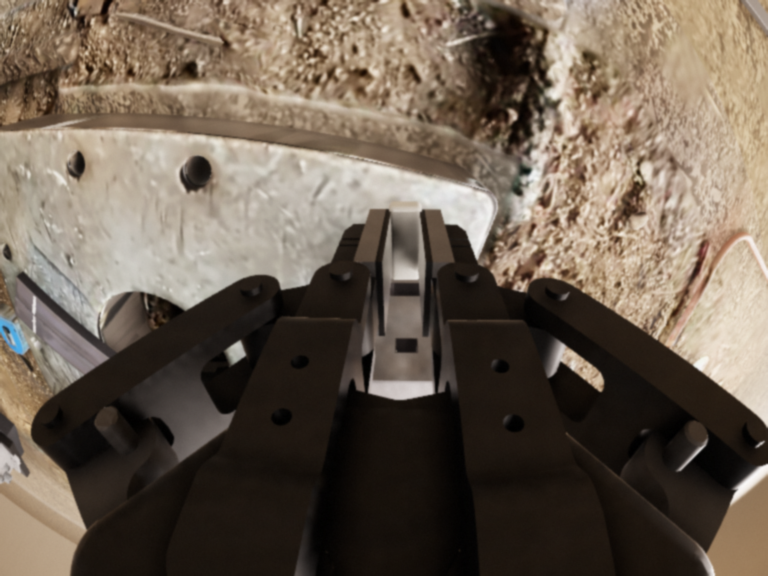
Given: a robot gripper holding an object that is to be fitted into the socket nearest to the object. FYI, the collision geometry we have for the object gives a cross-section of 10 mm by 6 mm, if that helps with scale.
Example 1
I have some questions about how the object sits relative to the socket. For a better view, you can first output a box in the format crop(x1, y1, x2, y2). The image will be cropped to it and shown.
crop(340, 160, 550, 370)
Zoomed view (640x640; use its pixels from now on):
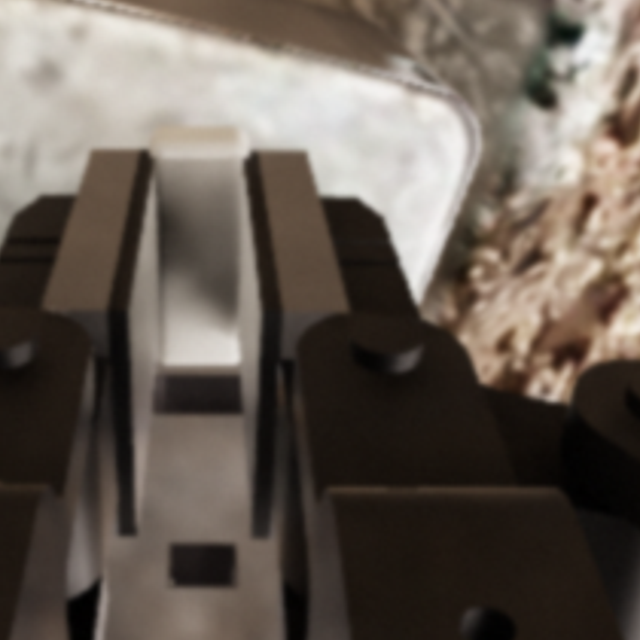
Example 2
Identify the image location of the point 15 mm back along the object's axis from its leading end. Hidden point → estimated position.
[199, 243]
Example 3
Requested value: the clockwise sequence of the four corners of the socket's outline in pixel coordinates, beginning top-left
[152, 375], [253, 375], [256, 414], [149, 413]
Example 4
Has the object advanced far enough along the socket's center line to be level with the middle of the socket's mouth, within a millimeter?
No
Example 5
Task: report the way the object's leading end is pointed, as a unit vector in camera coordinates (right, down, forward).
[0.04, 0.77, 0.64]
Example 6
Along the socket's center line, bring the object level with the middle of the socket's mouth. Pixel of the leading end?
[198, 433]
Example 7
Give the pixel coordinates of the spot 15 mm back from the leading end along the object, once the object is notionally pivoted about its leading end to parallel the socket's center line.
[199, 234]
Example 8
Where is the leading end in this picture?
[199, 354]
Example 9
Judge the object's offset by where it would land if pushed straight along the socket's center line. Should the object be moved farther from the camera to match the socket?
Yes
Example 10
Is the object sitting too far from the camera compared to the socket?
No
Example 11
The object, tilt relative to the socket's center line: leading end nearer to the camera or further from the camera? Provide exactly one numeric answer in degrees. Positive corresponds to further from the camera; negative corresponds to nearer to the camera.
8
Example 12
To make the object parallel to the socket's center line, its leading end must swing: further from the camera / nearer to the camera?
Nearer
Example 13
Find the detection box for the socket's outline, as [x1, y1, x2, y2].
[149, 375, 256, 414]
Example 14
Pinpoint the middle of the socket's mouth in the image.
[203, 394]
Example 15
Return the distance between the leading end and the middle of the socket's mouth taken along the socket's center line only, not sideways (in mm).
11
